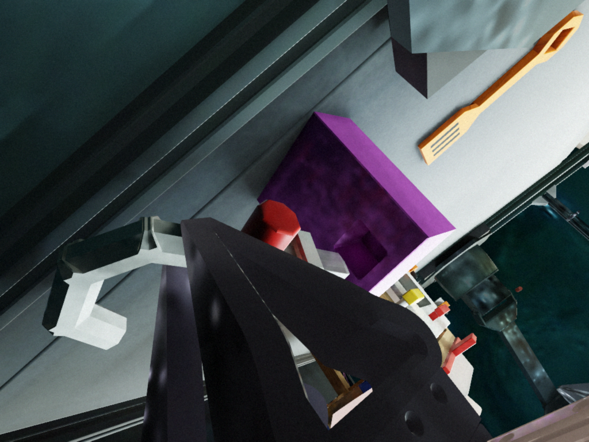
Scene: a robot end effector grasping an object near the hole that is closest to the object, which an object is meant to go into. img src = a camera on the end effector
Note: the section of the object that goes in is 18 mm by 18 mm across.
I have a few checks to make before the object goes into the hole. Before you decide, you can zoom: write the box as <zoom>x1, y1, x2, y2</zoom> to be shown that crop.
<zoom>300, 190, 470, 360</zoom>
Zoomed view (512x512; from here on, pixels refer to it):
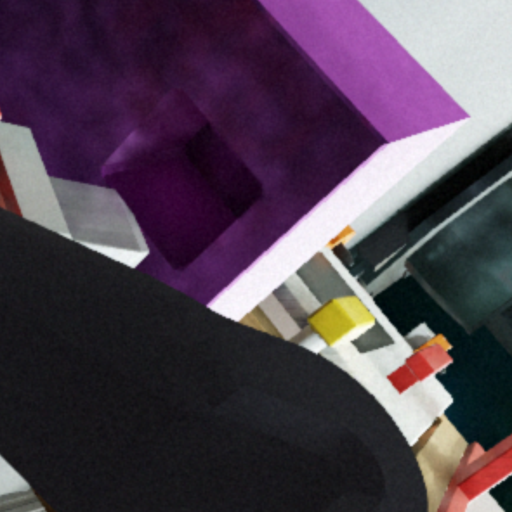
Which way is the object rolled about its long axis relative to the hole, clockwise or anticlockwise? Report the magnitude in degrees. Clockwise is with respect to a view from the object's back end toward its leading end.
0.4° anticlockwise
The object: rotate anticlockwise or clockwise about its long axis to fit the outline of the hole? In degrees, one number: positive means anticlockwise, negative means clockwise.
-0.4
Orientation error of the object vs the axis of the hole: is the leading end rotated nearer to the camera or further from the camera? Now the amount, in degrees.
9.1° nearer
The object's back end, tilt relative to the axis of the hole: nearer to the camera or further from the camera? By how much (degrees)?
9.1° further
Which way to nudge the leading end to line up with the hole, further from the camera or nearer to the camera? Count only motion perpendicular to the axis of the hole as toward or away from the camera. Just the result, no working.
Further
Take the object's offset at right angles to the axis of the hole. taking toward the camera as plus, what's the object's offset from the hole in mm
+3.1 mm
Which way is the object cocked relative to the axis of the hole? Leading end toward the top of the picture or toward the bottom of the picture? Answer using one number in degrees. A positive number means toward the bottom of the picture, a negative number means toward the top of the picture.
20.7
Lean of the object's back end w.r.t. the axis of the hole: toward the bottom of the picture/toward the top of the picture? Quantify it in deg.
20.7° up
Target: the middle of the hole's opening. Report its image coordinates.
(177, 180)
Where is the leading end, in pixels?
(128, 246)
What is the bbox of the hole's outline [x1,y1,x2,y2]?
[97, 82, 267, 275]
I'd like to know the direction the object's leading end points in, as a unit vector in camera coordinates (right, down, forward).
[0.82, 0.20, 0.53]
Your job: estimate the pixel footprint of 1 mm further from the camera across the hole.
5.8
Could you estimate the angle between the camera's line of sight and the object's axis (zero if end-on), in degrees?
48.9
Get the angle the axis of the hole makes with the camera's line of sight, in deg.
33.5
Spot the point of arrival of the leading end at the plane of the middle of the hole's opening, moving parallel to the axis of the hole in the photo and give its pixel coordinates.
(210, 218)
